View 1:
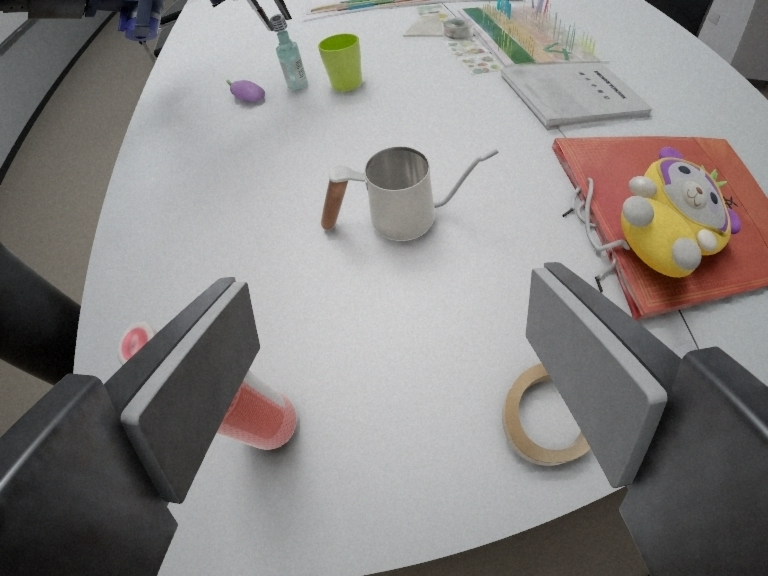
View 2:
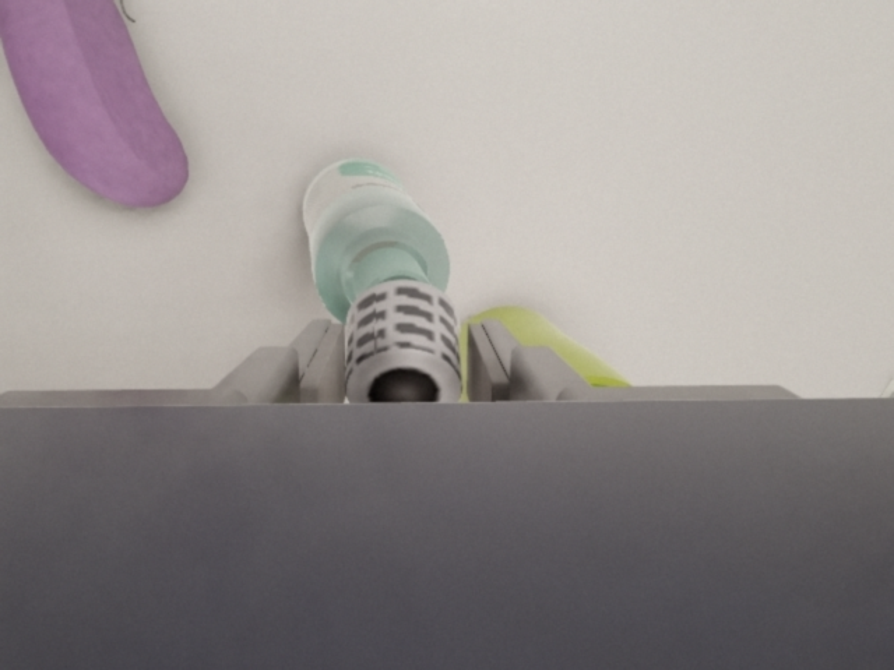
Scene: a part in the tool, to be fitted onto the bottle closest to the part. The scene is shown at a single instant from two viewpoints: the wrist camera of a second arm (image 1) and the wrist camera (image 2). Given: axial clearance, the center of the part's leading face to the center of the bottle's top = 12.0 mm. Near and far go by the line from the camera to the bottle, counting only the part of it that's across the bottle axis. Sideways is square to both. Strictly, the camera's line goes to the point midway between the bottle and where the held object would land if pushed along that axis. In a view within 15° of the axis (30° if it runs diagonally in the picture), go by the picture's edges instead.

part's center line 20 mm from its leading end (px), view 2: (403, 383)
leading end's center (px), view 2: (403, 325)
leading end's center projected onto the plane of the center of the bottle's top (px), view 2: (396, 308)
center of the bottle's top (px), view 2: (399, 307)
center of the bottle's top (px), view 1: (282, 32)
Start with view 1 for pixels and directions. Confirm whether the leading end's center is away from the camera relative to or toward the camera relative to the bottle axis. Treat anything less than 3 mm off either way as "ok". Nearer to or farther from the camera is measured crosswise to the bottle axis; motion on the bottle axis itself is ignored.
ok
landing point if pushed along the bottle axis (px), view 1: (281, 32)
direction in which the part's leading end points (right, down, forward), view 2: [-0.05, -0.64, 0.77]
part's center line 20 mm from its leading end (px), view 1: (277, 19)
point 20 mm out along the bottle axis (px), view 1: (279, 23)
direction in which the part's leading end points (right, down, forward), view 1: [0.05, 0.18, 0.98]
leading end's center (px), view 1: (280, 27)
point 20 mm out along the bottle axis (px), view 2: (412, 337)
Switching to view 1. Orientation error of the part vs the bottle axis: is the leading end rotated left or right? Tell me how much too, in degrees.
right, 3 degrees
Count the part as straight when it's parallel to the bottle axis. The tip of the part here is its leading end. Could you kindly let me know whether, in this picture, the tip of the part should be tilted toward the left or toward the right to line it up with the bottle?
The tip should be tilted toward the left.
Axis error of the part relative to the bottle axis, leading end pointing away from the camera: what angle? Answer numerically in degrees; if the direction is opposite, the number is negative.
19
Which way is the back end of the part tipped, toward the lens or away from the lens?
Toward the lens
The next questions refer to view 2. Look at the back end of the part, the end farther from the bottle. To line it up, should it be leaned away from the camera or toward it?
Toward it
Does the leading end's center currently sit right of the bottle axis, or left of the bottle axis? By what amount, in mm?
left, 0.9 mm
